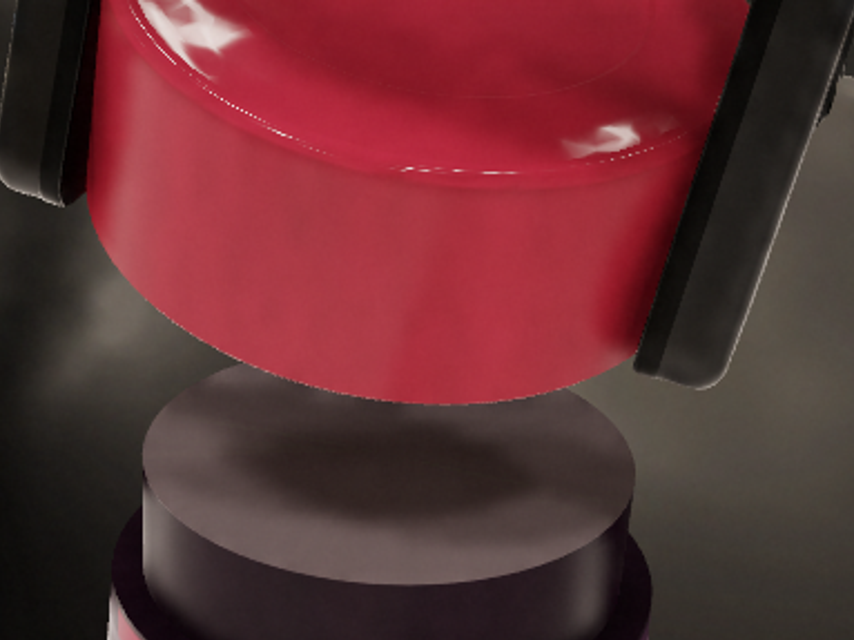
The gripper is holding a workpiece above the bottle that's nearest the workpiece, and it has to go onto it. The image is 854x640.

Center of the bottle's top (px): x=386, y=453
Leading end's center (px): x=387, y=207
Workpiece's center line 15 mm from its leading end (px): x=421, y=46
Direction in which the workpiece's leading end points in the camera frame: [-0.07, 0.68, 0.73]
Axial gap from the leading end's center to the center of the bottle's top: 21.2 mm
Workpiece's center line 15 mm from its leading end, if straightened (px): x=399, y=26
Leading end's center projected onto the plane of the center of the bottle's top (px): x=373, y=436
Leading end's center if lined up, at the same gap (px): x=401, y=222
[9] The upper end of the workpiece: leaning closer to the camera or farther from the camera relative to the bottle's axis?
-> Closer
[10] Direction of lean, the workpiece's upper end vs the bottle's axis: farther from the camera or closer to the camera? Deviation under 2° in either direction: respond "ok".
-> Closer
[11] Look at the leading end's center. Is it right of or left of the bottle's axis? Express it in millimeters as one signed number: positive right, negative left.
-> -1.2
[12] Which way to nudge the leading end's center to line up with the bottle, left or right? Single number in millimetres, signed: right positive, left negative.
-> 1.2
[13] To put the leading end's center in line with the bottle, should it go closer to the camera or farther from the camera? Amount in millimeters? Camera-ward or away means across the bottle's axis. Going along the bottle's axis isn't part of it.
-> Closer, 2.9 mm
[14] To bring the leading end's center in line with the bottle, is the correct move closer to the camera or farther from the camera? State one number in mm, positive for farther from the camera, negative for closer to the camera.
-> -2.9
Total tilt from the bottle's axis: 14°
